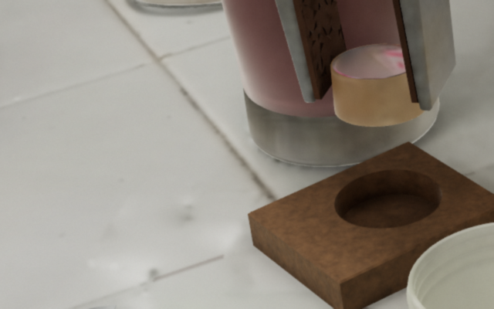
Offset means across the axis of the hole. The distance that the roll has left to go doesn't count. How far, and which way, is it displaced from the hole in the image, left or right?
2 mm right

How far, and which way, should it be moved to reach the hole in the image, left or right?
2 mm left

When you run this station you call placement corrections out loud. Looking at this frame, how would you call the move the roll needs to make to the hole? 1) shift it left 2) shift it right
1

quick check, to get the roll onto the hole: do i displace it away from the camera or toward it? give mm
toward the camera, 4 mm

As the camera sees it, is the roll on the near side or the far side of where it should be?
the far side

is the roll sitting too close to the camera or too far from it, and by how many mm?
too far from the camera, 4 mm

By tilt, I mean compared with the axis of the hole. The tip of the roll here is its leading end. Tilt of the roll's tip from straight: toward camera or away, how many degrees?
Toward, 3.9°
